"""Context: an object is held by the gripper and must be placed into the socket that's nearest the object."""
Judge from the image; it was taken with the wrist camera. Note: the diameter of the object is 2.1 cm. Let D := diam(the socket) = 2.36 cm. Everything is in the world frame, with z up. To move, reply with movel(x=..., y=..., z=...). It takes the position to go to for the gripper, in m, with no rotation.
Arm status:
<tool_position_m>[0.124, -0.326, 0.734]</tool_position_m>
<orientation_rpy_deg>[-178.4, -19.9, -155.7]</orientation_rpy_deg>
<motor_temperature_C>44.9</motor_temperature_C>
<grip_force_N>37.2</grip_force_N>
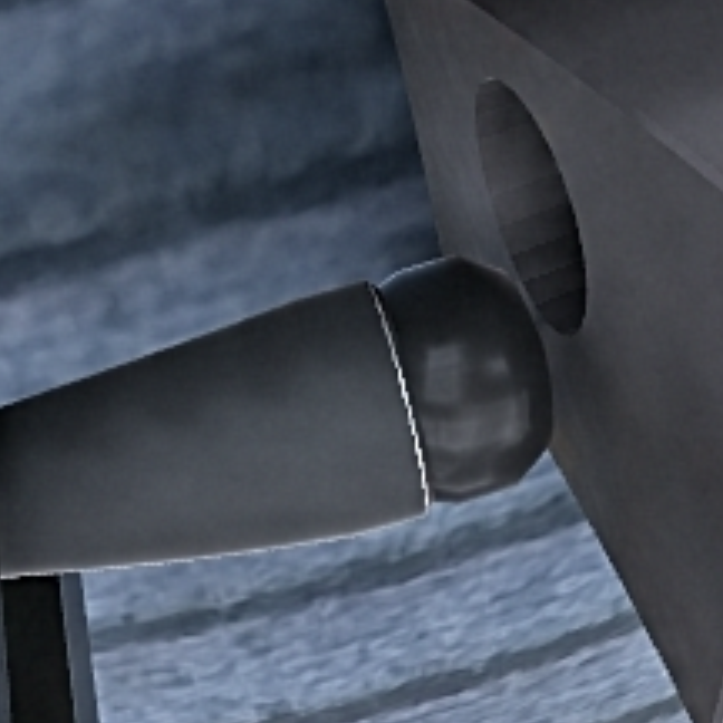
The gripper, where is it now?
[0.124, -0.326, 0.734]
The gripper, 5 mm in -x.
movel(x=0.119, y=-0.326, z=0.734)
